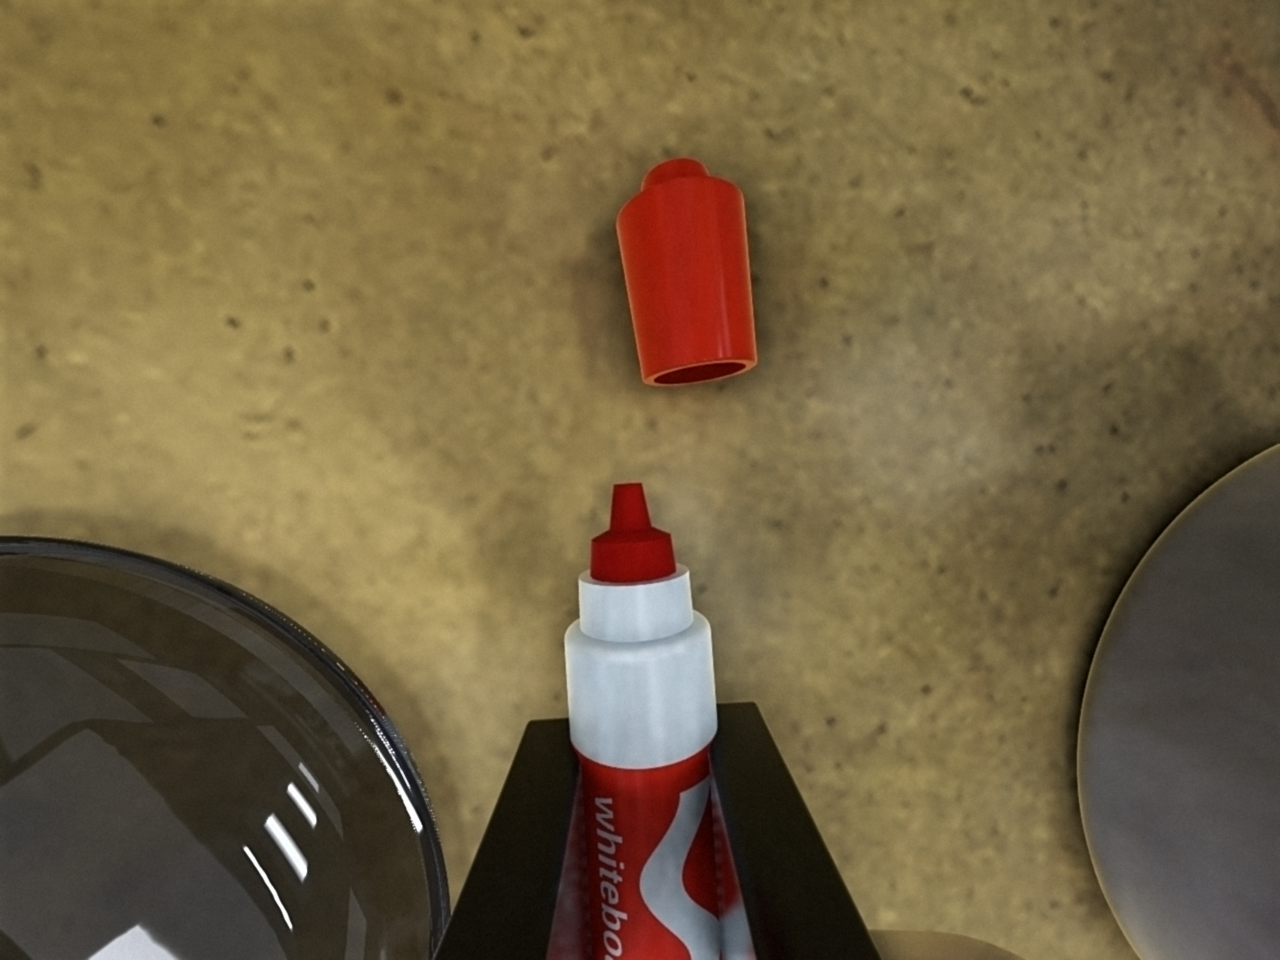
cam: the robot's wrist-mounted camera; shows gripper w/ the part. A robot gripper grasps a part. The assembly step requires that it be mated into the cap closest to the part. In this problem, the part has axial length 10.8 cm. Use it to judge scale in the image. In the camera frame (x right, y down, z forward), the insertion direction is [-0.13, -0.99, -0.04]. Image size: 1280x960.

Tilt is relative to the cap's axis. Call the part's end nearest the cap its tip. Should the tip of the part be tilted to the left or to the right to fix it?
The tip should be tilted to the left.
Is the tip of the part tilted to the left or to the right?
The tip is tilted to the right.
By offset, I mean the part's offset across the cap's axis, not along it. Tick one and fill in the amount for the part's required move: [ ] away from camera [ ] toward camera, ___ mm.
Away from camera, 16 mm
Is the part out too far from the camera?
No
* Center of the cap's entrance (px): (699, 374)
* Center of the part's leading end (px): (627, 483)
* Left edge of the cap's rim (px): (653, 380)
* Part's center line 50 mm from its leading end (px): (657, 919)
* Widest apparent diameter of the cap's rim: 94 px
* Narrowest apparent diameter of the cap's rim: 16 px
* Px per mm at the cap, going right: 7.0
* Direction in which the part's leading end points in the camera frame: [-0.07, -1.00, -0.02]
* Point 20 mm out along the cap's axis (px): (716, 510)
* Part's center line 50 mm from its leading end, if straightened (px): (685, 907)
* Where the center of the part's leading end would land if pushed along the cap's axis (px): (611, 361)
